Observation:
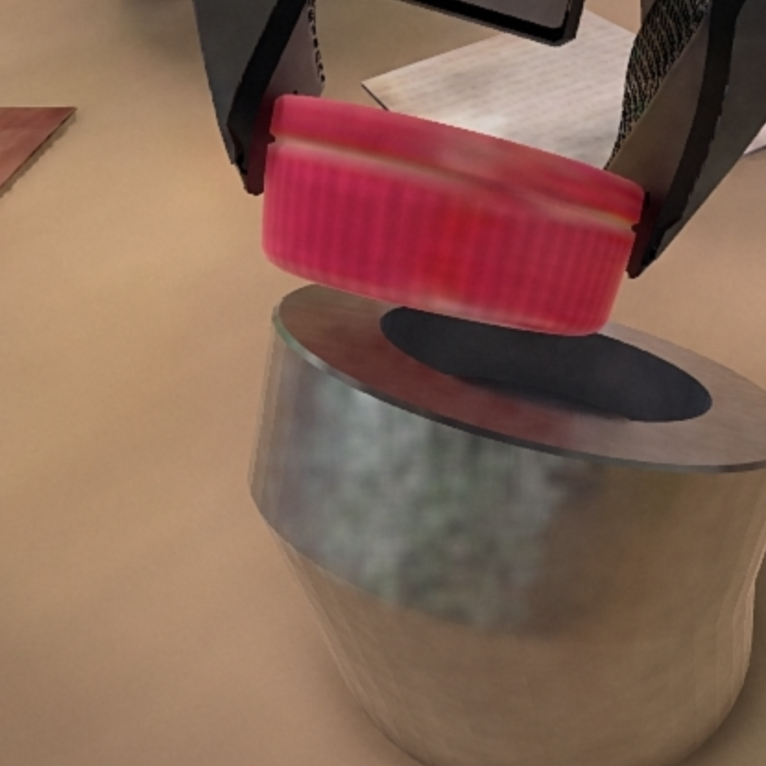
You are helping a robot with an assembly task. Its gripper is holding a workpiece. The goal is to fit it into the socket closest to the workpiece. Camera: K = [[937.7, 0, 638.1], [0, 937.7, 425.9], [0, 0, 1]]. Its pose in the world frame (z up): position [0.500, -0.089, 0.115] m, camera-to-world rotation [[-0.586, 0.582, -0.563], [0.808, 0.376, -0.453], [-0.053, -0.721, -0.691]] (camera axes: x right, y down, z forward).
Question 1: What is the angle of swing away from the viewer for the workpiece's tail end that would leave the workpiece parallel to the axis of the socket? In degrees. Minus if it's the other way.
-8
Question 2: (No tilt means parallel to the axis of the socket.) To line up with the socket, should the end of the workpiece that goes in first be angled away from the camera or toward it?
away
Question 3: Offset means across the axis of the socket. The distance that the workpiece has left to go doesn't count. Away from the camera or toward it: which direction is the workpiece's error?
Toward the camera.
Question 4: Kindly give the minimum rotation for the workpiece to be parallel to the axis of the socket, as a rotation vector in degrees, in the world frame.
[-5, 6, -3]
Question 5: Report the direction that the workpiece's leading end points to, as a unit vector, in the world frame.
[0.60, 0.10, -0.79]
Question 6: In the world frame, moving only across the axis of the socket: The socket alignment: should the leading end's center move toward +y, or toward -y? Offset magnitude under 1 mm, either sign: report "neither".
+y
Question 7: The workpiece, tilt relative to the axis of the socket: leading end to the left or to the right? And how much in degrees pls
1° right
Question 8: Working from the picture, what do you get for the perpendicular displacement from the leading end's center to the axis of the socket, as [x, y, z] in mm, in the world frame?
[-10.7, 8.5, -6.6]
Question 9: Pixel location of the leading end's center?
(439, 299)
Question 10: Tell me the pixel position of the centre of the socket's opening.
(550, 356)
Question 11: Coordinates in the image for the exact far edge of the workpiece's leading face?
(451, 290)
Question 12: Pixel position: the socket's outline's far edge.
(550, 319)
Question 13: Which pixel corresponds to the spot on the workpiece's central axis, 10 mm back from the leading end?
(455, 214)
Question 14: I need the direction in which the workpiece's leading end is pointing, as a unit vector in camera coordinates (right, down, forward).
[-0.23, 0.96, 0.16]
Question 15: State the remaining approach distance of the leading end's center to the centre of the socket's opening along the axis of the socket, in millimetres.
5 mm
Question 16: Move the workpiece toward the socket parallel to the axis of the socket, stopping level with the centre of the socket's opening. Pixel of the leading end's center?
(431, 338)
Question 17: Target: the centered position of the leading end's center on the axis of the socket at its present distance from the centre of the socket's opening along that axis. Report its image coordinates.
(559, 320)
